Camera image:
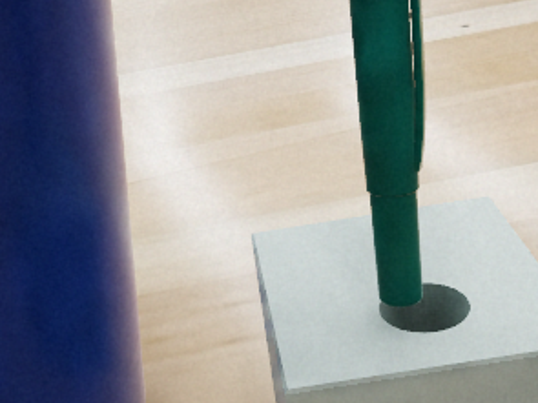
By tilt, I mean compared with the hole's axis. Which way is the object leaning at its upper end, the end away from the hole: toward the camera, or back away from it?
Back away from it
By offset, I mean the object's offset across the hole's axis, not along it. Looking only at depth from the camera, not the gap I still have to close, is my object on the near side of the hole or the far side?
It's on the near side.
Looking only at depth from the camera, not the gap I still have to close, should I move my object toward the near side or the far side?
Toward the far side.
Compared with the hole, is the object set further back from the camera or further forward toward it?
Further forward
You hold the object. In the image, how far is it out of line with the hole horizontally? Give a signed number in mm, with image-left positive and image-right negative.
+3.0 mm
